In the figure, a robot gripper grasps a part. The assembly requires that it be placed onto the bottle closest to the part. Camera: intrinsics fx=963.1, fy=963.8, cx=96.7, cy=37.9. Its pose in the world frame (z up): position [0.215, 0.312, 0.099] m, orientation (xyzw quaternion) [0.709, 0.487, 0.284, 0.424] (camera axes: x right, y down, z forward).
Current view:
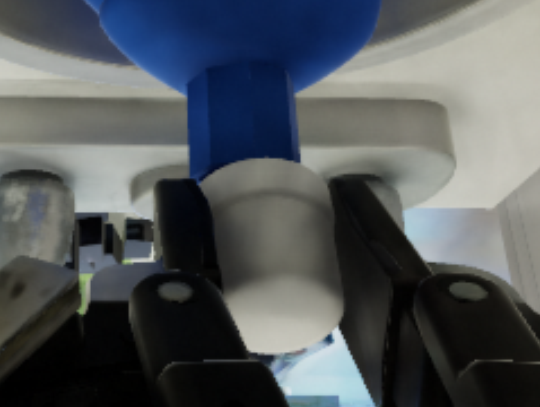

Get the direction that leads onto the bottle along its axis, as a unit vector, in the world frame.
[0.00, 0.00, -1.00]
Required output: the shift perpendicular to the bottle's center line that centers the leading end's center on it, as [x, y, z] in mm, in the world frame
[-0.6, -1.9, 0.0]
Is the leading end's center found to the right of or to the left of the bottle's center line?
Right
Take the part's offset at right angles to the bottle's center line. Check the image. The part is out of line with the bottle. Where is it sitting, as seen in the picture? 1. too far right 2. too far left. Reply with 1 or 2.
1
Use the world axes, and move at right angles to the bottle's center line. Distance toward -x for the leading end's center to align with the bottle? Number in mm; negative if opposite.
1
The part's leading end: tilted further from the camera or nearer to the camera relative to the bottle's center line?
Further
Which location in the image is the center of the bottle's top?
(245, 179)
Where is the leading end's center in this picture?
(259, 208)
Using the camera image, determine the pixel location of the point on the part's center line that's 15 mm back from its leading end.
(270, 276)
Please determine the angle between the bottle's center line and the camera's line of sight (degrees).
70
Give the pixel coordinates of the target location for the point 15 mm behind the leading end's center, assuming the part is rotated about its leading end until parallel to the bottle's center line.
(265, 293)
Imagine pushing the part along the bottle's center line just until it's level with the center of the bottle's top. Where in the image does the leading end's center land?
(256, 179)
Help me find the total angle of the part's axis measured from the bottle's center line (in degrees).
24
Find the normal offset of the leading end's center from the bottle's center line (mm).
2
